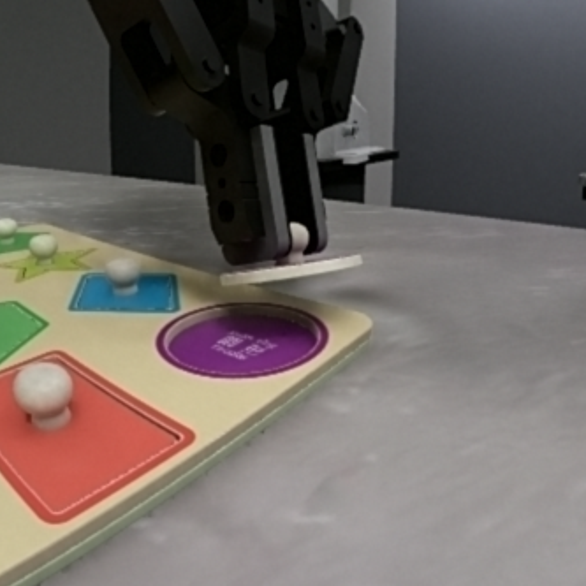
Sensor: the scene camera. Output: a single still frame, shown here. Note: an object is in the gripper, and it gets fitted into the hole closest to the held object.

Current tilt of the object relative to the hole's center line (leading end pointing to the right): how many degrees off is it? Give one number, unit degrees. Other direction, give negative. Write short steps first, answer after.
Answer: Leading end at [292, 274]
10 mm back along its center line: [286, 241]
If it were straight, that would be at [291, 242]
The difference has a component of 3.9 px to the left
At about 3.37 px/mm, that's 3.9 / 3.37 = 1.2 mm
Its back end leans asin(1.2 / 10) = 7° that way, so its leading end points to the right
So: 7
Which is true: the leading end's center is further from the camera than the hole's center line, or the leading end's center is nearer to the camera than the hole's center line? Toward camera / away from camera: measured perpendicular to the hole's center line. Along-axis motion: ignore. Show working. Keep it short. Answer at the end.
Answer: Leading end at [292, 274], hole at [241, 334]
Gap along the axis ≈ 13.0 mm
Pushed straight in, it lands at [293, 314]
Its miss has a component of 18.1 px further from the camera
Scale that way ≈ 1.4 px/mm
Offset = 18.1 / 1.4 = 12.9 mm
So: further
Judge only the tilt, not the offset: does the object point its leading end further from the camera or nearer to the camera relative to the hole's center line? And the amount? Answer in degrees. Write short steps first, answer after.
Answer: Leading end at [292, 274]
10 mm back along its center line: [286, 241]
If it were straight, that would be at [291, 242]
The difference has a component of 2.6 px further from the camera
At about 0.9 px/mm, that's 2.6 / 0.9 = 2.9 mm
Its back end leans asin(2.9 / 10) = 17° that way, so its leading end points nearer to the camera
So: nearer, 17°
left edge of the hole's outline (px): [166, 336]
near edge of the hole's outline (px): [239, 373]
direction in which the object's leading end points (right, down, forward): [0.15, 0.99, -0.06]
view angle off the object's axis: 88°
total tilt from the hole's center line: 18°
